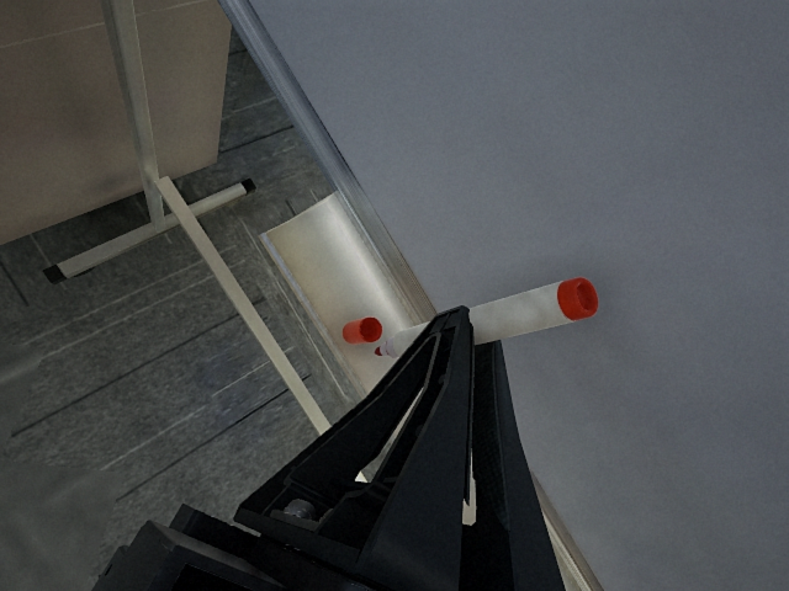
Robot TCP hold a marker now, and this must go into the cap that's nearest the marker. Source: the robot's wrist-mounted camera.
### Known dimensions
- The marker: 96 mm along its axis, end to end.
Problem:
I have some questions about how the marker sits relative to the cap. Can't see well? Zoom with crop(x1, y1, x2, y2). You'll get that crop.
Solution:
crop(330, 270, 460, 400)
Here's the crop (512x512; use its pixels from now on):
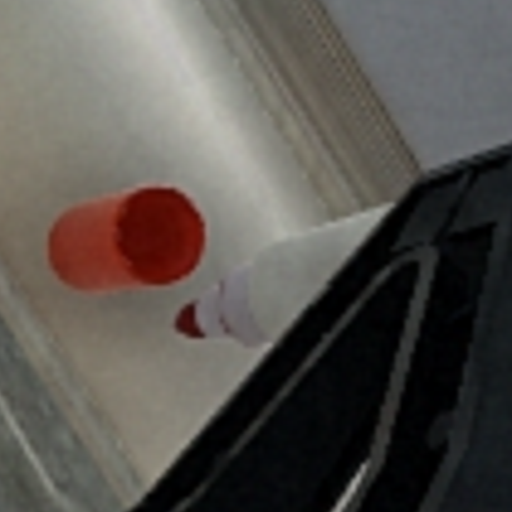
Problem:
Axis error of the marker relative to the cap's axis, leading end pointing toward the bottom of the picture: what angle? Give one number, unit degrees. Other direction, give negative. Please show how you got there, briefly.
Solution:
Leading end at (178, 324)
20 mm back along its center line: (291, 295)
If it were straight, that would be at (258, 321)
The difference has a component of 22.4 px toward the top of the picture
At about 10.66 px/mm, that's 22.4 / 10.66 = 2.1 mm
Its rear end leans asin(2.1 / 20) = 6° that way, so its leading end points toward the bottom of the picture
Answer: 6
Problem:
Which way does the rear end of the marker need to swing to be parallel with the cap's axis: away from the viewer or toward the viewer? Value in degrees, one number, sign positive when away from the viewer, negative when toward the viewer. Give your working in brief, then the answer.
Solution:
If it were straight, the marker would be seen about 22° from end-on
It's seen about 33° from end-on
Its rear end leans 33 - 22 = 11° away from the viewer, so its leading end points toward the viewer
Answer: -11
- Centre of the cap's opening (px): (159, 235)
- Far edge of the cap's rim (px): (199, 231)
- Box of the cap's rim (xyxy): [118, 192, 199, 278]
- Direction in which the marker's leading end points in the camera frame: [-0.56, 0.24, 0.79]
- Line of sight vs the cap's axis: 21 deg
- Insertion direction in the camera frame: [-0.41, 0.13, 0.90]
